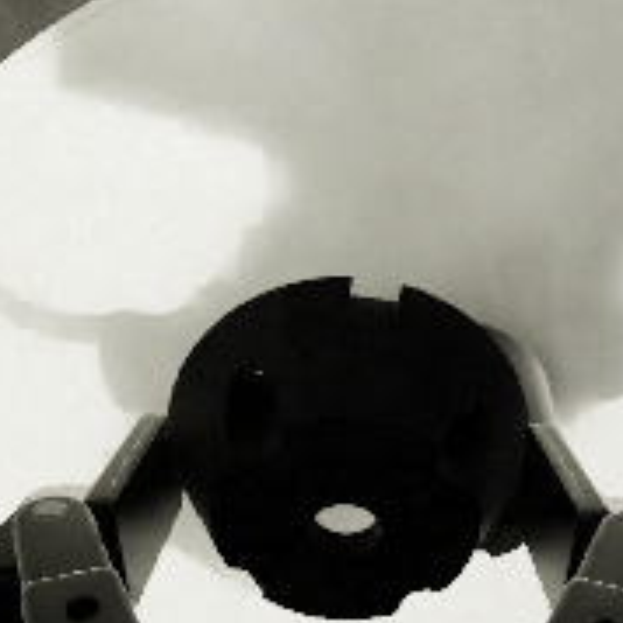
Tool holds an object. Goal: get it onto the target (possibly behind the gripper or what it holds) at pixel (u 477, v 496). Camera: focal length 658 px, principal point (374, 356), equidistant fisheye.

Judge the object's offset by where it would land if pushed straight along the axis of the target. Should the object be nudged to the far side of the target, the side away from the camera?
Yes

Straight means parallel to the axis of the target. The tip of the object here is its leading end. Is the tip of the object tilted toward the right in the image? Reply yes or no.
yes

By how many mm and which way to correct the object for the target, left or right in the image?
25.1 mm right

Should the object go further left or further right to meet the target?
right

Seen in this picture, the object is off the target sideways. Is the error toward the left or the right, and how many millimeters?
Toward the left, 25.1 mm

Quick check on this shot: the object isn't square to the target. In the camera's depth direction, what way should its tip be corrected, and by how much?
Toward the camera, 2.0°

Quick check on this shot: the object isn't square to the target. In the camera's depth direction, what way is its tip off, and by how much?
Away from the camera, 2.0°
